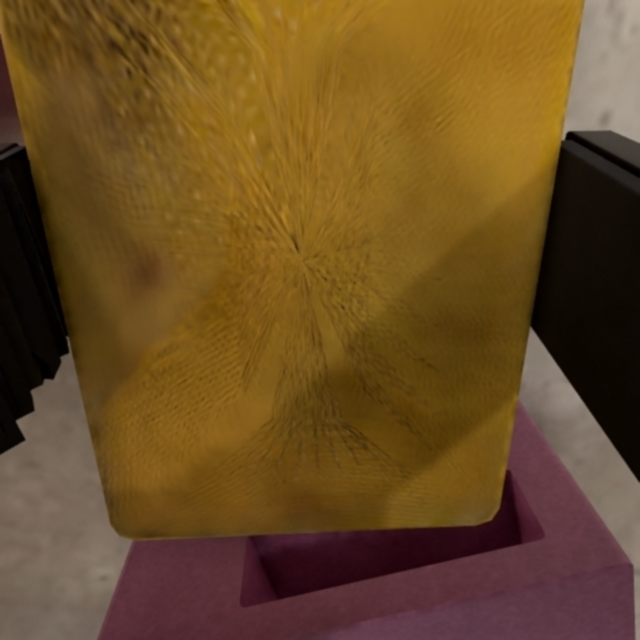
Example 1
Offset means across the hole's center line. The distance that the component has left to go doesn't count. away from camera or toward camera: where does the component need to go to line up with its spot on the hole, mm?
away from camera, 11 mm
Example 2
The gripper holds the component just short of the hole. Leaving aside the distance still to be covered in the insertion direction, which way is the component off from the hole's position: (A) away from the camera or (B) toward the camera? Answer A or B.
B
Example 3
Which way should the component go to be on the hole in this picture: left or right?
right
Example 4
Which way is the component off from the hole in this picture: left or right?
left
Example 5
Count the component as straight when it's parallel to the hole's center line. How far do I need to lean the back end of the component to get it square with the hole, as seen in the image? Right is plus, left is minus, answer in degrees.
-15°
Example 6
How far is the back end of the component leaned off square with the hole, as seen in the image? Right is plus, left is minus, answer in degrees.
15°
